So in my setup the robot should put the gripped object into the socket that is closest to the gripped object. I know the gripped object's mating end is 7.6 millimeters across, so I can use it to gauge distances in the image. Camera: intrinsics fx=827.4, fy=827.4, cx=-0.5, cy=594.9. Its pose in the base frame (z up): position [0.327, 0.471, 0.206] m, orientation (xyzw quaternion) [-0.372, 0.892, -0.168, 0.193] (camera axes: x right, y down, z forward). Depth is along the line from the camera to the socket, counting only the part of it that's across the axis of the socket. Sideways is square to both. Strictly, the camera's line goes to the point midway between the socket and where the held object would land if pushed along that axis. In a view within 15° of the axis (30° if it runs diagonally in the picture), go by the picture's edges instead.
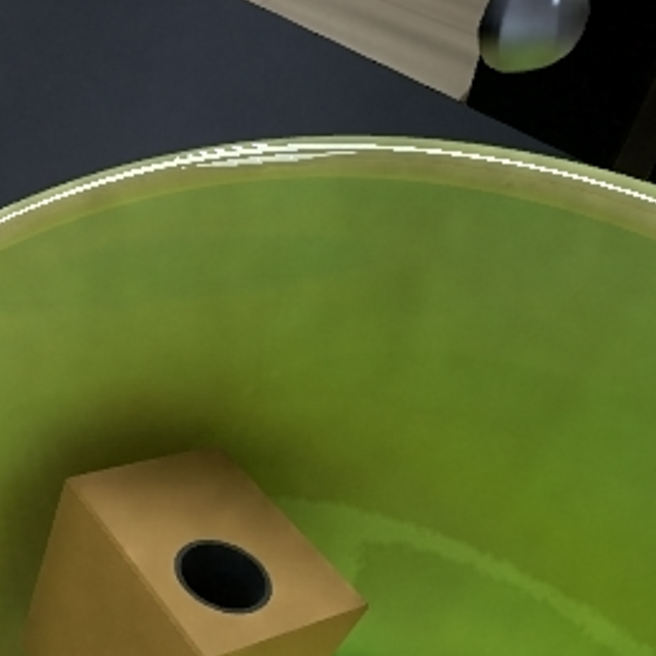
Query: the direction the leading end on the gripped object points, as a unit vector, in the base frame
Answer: [-0.29, 0.24, -0.93]
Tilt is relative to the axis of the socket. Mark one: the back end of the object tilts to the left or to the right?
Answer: left
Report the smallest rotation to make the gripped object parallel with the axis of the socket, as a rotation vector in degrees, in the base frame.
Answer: [11, -18, -8]
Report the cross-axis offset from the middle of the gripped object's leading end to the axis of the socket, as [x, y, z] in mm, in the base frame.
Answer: [1.3, 0.9, 0.5]
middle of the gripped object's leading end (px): [525, 64]
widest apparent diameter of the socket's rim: 90 px
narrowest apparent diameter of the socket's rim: 58 px
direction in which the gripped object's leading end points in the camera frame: [0.22, 0.74, 0.63]
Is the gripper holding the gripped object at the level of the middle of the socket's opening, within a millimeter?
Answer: no
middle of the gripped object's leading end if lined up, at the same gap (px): [496, 57]
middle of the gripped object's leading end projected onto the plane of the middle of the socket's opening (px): [240, 580]
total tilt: 22.9 deg
